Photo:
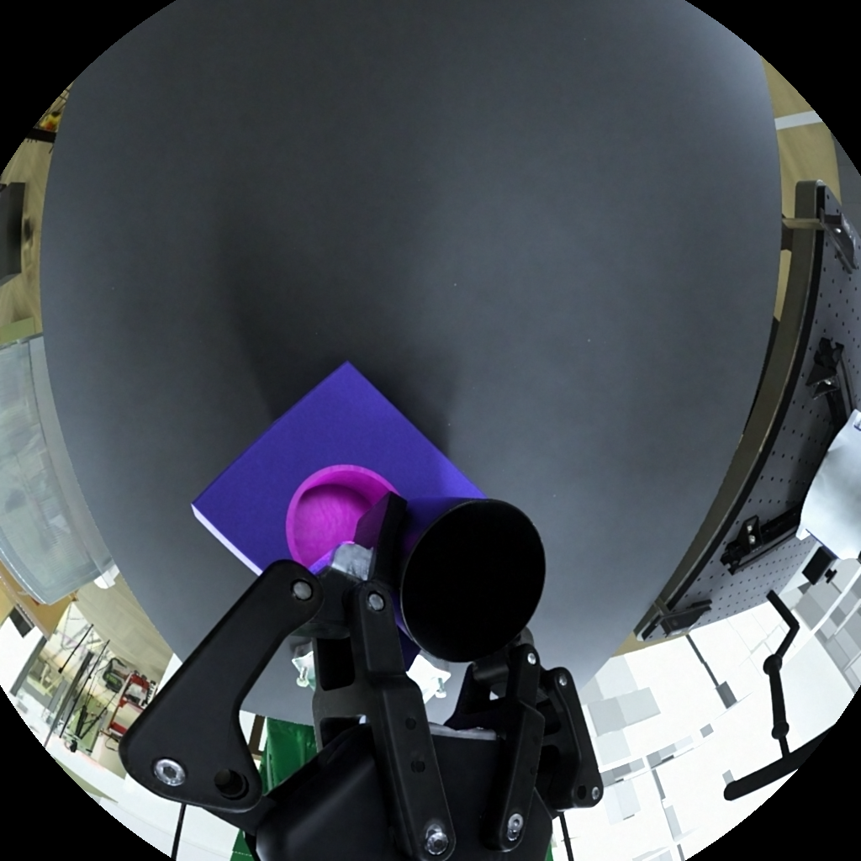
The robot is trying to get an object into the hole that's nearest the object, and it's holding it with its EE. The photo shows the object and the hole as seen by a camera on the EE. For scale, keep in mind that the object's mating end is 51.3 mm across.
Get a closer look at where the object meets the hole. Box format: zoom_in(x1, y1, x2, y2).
zoom_in(200, 340, 590, 730)
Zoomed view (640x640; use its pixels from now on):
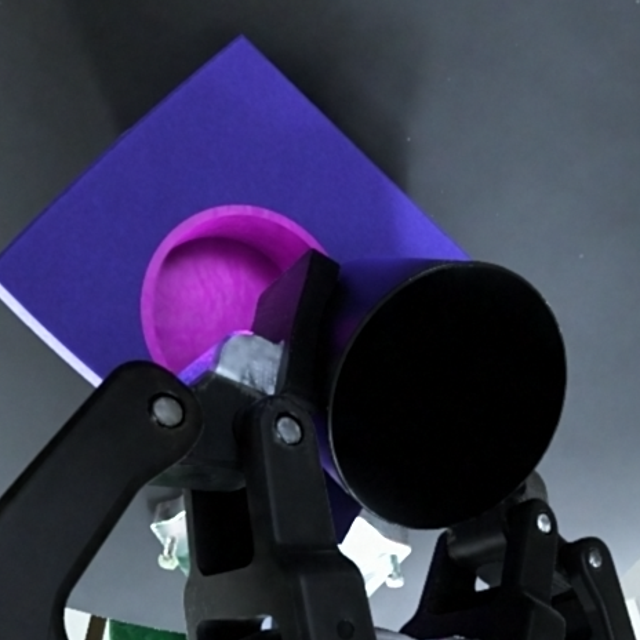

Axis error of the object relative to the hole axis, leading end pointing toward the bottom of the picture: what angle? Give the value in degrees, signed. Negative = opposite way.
-14

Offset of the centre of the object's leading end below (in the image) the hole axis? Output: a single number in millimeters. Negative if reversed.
15.6

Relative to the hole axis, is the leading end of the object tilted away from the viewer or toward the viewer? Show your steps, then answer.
Leading end at (348, 350)
50 mm back along its center line: (454, 398)
If it were straight, that would be at (483, 320)
The difference has a component of 41.6 px toward the viewer
At about 3.93 px/mm, that's 41.6 / 3.93 = 10.6 mm
Its rear end leans asin(10.6 / 50) = 12° that way, so its leading end points away from the viewer
Answer: away

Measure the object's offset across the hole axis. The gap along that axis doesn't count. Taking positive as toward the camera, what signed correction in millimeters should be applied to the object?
+21.1 mm

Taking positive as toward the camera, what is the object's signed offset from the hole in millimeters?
-21.1 mm

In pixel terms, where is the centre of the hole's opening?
(252, 312)

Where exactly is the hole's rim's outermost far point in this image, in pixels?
(337, 293)

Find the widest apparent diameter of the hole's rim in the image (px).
205 px

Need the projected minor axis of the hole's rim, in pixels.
184 px

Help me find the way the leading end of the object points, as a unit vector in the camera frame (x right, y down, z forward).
[-0.43, 0.13, 0.89]

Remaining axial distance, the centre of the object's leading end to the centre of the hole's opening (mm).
5.9 mm

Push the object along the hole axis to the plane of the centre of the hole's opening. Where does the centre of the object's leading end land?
(337, 352)

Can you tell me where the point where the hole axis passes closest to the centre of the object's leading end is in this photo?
(261, 309)
